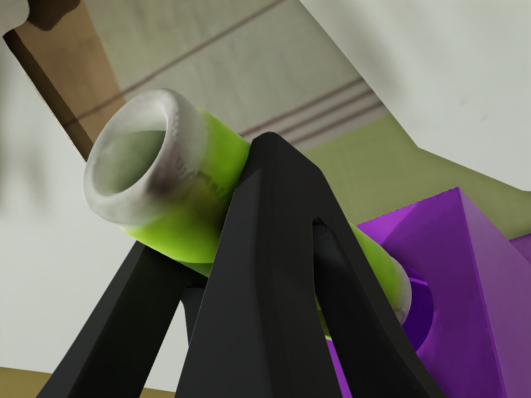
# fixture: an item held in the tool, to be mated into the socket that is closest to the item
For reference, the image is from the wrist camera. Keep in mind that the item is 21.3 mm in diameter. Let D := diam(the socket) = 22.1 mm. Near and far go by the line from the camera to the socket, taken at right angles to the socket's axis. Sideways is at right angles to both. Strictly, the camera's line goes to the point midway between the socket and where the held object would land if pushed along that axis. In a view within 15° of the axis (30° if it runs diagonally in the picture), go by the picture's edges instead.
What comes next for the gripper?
Move the item 2.5 mm toward the camera. Then guide it straight in.
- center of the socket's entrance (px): (382, 314)
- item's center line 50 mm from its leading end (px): (203, 195)
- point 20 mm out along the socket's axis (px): (330, 280)
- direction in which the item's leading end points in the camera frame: [0.61, 0.43, 0.66]
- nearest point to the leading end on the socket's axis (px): (375, 309)
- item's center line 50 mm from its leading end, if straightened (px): (203, 197)
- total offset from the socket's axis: 2.6 mm
